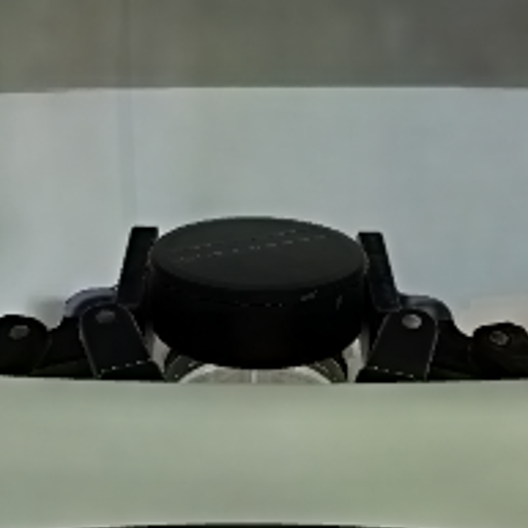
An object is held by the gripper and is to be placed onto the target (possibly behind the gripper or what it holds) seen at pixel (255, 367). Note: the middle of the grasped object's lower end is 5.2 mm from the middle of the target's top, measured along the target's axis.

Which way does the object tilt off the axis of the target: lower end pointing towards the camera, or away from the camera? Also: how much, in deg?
towards, 9°

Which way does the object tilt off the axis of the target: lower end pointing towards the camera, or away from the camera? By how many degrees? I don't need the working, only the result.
towards, 9°

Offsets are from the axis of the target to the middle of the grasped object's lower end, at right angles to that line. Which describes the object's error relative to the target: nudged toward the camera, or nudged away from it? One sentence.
It's nudged away from the camera.

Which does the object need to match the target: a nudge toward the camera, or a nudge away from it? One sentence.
It needs a nudge toward the camera.
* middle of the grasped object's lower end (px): [256, 319]
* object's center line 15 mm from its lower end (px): [257, 264]
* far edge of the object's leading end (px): [257, 278]
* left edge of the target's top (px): [156, 365]
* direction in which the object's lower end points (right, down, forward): [-0.05, 0.95, 0.32]
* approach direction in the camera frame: [-0.05, 0.89, 0.46]
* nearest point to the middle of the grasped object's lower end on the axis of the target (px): [255, 350]
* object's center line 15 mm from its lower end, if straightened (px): [257, 268]
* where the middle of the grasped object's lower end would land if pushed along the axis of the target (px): [256, 335]
